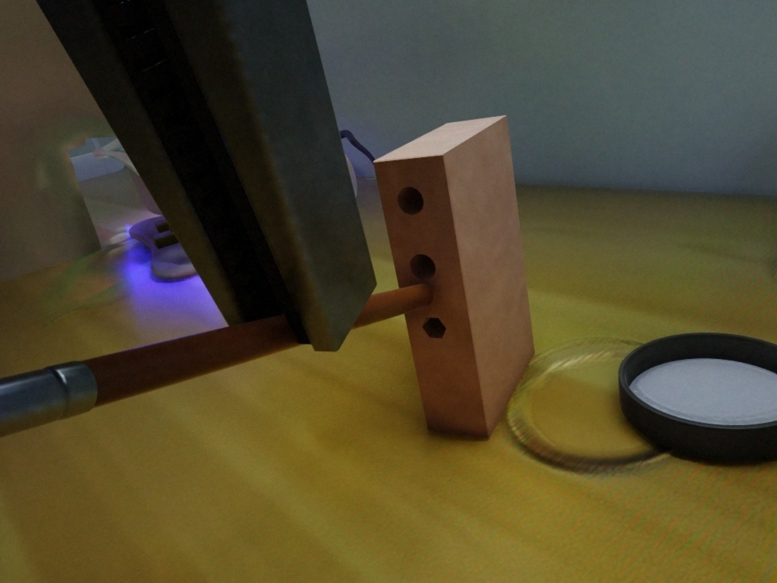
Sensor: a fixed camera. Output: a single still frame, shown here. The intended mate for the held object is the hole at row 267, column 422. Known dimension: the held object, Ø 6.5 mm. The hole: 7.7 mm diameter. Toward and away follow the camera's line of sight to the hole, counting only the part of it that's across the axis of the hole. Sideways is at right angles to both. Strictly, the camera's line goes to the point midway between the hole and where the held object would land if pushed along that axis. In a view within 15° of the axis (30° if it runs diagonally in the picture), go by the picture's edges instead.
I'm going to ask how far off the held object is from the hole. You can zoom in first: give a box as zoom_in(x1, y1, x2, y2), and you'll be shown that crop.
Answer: zoom_in(340, 210, 500, 370)
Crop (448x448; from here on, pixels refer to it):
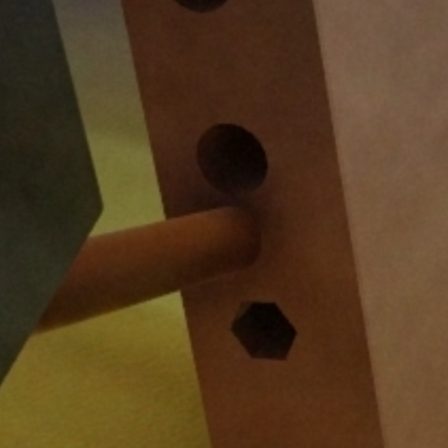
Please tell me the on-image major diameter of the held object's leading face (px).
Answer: 66 px
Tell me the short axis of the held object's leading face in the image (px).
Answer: 60 px
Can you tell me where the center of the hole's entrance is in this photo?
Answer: (231, 159)
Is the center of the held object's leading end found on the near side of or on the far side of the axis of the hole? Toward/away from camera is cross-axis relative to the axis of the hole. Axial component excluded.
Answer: far side
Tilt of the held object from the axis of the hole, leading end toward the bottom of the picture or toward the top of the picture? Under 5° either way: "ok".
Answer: down
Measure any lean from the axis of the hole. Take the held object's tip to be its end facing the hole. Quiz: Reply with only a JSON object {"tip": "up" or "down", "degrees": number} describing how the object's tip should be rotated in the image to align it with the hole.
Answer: {"tip": "up", "degrees": 12}
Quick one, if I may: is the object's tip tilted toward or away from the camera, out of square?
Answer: Away
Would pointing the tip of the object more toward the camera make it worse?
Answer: No
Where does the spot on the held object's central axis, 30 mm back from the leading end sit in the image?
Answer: (103, 273)
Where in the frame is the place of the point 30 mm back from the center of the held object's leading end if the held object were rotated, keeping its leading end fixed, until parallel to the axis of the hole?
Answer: (91, 386)
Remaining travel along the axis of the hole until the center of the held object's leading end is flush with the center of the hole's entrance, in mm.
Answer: 1.5 mm
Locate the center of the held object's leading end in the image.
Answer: (234, 239)
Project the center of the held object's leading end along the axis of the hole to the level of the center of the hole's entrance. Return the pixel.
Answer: (240, 232)
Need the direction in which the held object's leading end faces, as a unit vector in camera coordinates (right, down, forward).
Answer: [0.42, -0.09, 0.90]
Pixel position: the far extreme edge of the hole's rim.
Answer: (209, 182)
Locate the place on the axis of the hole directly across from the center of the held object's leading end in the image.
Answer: (225, 165)
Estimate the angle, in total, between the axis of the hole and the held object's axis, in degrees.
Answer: 20°
